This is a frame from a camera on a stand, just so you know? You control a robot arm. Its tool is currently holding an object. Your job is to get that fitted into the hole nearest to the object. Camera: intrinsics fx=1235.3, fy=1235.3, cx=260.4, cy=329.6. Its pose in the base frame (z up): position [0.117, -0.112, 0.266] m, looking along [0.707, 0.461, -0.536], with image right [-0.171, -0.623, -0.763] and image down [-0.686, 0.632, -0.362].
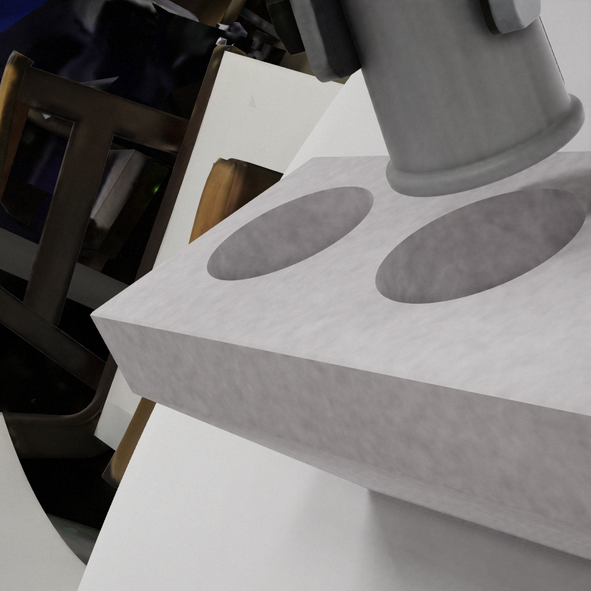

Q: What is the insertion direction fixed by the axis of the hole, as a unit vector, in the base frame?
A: [-0.37, 0.45, -0.82]
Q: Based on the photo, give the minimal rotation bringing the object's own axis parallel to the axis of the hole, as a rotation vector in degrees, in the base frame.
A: [-1, 0, 0]
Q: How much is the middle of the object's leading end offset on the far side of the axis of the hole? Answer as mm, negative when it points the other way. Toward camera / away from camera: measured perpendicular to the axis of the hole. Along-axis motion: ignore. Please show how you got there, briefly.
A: Leading end at (486, 151), hole at (477, 243)
Gap along the axis ≈ 18.0 mm
Pushed straight in, it lands at (513, 222)
Its miss has a component of 7.1 px further from the camera
Scale that way ≈ 1.72 px/mm
Offset = 7.1 / 1.72 = 4.1 mm
Final answer: 4.1
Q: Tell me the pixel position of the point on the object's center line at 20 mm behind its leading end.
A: (456, 68)
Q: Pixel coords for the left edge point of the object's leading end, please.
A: (391, 188)
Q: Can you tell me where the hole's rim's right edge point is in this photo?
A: (584, 202)
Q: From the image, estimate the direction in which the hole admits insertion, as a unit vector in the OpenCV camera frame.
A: [0.41, 0.83, 0.38]
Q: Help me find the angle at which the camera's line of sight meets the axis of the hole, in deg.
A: 67
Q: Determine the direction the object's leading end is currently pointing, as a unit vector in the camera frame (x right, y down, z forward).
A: [0.39, 0.83, 0.39]
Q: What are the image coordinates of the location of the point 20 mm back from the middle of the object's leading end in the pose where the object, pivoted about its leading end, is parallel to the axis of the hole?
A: (455, 69)
